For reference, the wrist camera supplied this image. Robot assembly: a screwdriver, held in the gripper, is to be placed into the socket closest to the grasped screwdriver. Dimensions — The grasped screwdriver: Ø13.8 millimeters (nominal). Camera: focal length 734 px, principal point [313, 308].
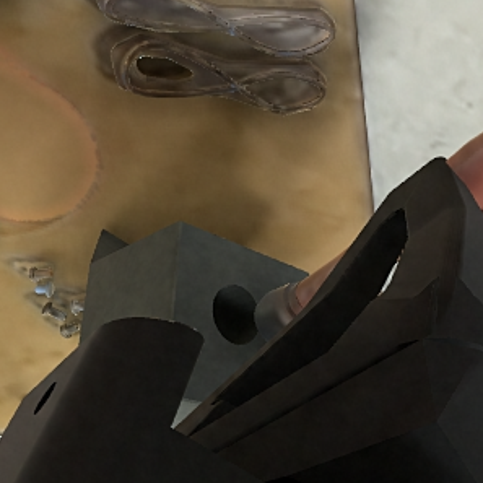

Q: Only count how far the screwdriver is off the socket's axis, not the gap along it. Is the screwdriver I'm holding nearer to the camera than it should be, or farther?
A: It's farther than it should be.

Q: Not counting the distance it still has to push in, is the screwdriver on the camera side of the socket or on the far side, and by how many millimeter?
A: On the far side, 6 mm.
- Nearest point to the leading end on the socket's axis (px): [247, 311]
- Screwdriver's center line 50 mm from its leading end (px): [420, 220]
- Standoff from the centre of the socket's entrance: 4 mm

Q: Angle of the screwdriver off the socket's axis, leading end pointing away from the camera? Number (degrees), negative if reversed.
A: 1
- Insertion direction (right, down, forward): [-0.72, 0.21, 0.67]
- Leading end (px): [272, 326]
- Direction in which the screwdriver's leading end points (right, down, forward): [-0.61, 0.43, 0.67]

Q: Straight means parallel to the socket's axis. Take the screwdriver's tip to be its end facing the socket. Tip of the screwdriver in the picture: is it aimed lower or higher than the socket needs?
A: lower

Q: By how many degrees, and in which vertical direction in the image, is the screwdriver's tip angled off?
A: 14° down
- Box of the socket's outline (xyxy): [212, 284, 259, 344]
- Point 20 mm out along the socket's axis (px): [296, 296]
